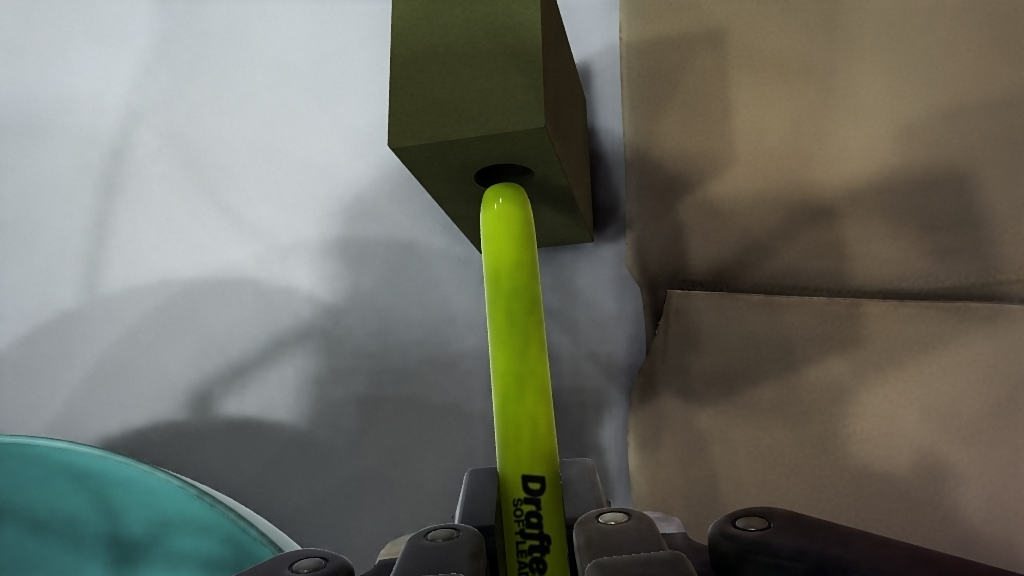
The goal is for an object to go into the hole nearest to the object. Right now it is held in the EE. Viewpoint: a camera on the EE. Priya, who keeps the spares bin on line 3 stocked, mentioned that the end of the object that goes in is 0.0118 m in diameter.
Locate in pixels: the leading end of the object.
[504, 189]
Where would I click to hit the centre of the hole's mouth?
[505, 177]
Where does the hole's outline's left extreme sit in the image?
[473, 178]
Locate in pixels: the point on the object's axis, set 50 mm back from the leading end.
[525, 418]
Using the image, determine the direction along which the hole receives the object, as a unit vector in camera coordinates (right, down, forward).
[-0.02, -0.95, 0.30]
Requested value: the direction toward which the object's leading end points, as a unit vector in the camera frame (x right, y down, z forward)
[-0.09, -0.95, 0.31]
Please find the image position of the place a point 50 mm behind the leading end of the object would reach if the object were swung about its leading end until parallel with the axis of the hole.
[508, 419]
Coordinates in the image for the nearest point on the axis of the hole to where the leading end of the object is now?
[505, 194]
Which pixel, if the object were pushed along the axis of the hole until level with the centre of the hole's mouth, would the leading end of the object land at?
[503, 172]
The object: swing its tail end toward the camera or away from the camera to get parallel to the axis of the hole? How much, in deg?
Away, 0.6°
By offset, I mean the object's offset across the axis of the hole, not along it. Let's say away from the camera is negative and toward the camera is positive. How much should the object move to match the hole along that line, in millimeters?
-2.9 mm
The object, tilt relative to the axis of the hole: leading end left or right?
Left
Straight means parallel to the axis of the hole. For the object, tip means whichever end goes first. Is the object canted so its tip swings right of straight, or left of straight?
Left
